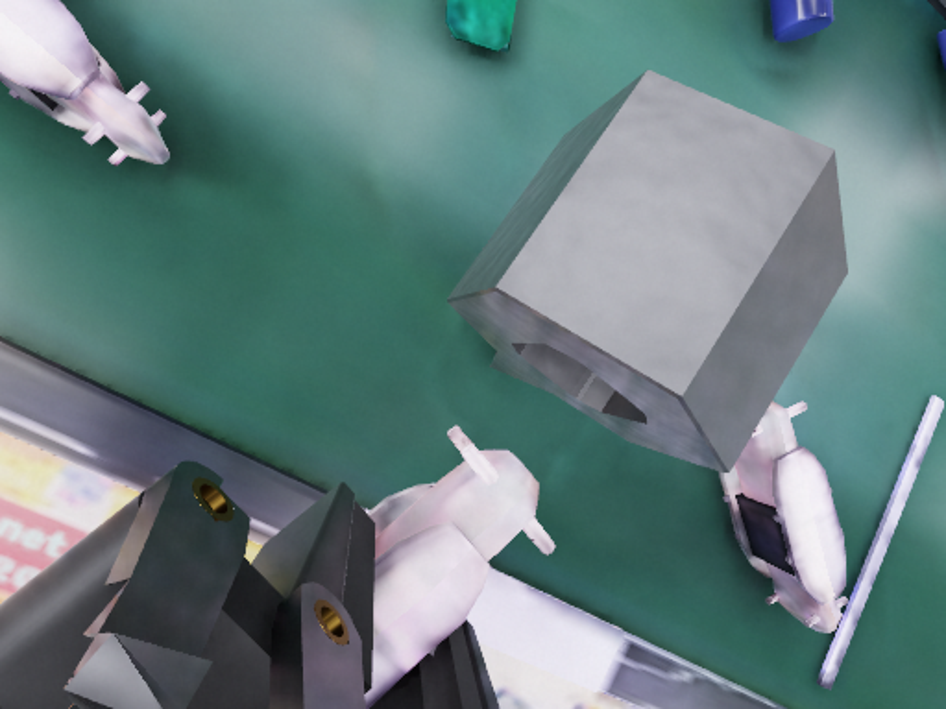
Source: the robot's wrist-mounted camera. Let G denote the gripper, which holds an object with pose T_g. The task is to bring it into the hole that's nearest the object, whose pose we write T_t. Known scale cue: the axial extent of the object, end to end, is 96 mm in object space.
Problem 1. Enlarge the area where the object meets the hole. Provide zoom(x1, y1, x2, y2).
zoom(270, 170, 780, 680)
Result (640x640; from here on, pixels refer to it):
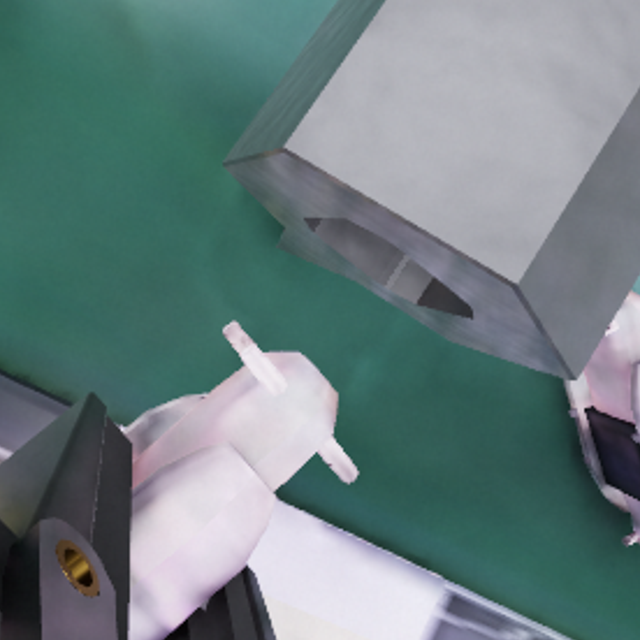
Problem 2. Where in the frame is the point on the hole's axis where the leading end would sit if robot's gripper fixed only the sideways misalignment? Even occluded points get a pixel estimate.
[315, 371]
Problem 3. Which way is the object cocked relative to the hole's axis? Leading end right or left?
right
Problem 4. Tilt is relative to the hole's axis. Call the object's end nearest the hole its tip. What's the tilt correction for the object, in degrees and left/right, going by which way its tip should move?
16° left
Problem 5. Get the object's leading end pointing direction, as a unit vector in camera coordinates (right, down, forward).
[0.77, -0.63, 0.11]
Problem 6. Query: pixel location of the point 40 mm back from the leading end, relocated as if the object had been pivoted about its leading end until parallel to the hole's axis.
[194, 561]
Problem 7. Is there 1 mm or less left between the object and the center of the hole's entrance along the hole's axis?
no
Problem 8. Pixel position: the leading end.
[317, 372]
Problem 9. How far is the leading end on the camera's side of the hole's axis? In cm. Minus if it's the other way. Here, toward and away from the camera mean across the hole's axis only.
0.02
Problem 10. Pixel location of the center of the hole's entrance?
[384, 266]
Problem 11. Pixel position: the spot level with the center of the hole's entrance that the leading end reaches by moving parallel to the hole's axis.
[386, 267]
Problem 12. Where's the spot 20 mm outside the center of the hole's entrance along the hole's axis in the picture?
[327, 353]
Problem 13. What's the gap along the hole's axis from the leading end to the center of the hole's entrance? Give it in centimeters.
2.39 cm
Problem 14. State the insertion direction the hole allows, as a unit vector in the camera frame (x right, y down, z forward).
[0.56, -0.81, 0.14]
